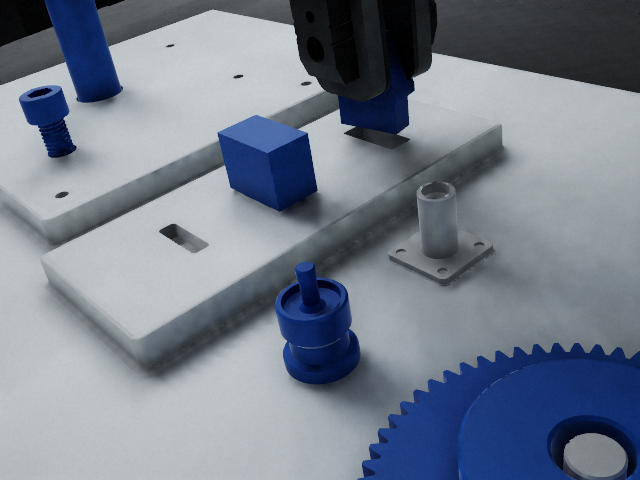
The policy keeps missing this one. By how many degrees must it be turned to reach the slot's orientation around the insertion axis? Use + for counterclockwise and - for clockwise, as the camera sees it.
-10°
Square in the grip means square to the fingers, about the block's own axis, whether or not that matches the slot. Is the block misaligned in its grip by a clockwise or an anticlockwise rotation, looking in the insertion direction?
Anticlockwise
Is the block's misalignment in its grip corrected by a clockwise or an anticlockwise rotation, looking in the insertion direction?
Clockwise
